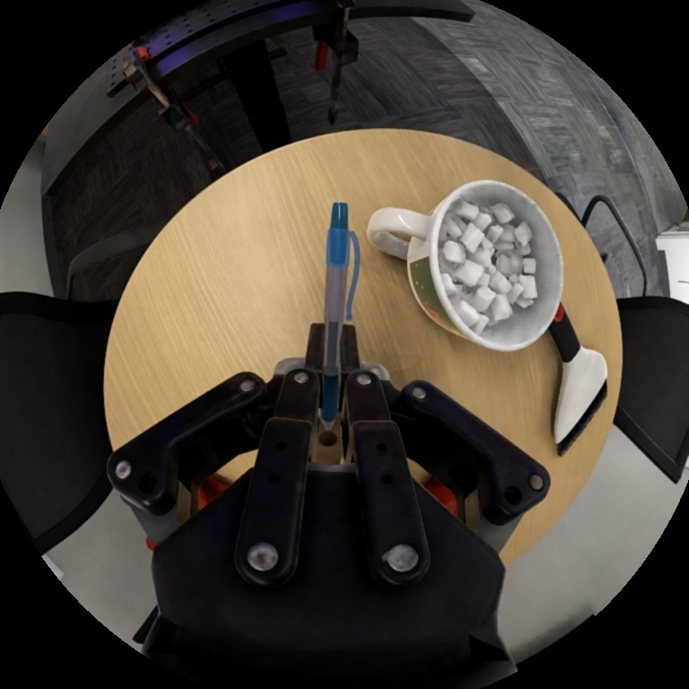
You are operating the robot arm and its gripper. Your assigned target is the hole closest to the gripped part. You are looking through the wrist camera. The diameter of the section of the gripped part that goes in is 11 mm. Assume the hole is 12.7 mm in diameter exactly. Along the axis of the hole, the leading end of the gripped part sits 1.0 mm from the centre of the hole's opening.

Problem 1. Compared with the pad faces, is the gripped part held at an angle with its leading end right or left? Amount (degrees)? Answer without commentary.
0 degrees

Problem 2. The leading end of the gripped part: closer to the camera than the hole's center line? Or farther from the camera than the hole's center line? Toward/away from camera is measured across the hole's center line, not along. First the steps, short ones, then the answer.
Leading end at [327, 429], hole at [327, 438]
Gap along the axis ≈ 1.0 mm
Pushed straight in, it lands at [327, 430]
Its miss has a component of 7.9 px farther from the camera
Scale that way ≈ 1.17 px/mm
Offset = 7.9 / 1.17 = 6.8 mm
So: farther

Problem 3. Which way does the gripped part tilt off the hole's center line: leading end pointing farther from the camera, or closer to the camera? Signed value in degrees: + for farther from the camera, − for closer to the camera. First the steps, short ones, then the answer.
Leading end at [327, 429]
50 mm back along its center line: [330, 374]
If it were straight, that would be at [331, 374]
The difference has a component of 0.1 px closer to the camera
At about 1.17 px/mm, that's 0.1 / 1.17 = 0.1 mm
Its tail end leans asin(0.1 / 50) = 0° that way
So: 0
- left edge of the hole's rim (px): [318, 438]
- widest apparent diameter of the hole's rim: 19 px
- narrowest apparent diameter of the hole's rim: 15 px
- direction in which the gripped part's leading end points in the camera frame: [-0.08, 0.83, 0.55]
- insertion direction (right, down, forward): [-0.08, 0.83, 0.55]
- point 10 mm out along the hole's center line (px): [328, 429]
